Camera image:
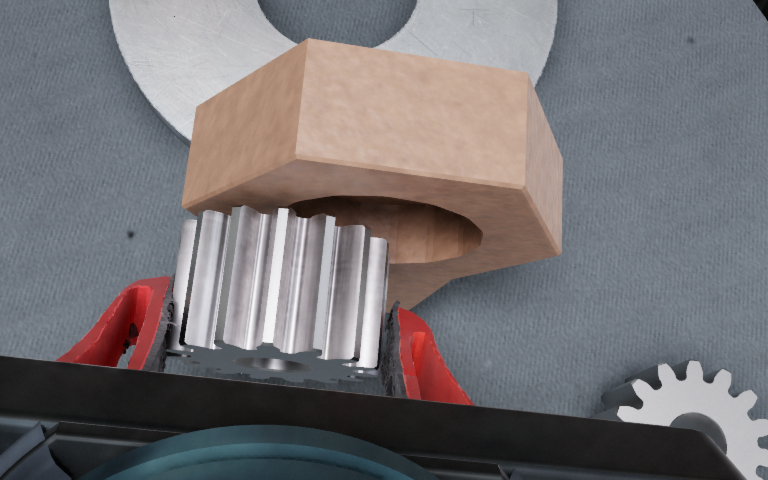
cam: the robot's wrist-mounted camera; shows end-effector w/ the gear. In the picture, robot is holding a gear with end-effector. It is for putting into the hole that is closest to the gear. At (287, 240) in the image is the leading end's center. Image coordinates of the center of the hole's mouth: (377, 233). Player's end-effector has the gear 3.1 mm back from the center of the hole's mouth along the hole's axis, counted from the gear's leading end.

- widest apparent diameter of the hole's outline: 210 px
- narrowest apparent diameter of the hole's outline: 66 px
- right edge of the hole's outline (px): (481, 243)
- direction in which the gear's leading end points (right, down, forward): [0.08, -0.95, 0.30]
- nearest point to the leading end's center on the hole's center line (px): (376, 247)
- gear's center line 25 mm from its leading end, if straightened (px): (273, 362)
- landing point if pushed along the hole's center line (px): (289, 226)
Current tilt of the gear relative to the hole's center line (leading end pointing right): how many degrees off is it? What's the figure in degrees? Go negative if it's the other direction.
0.3
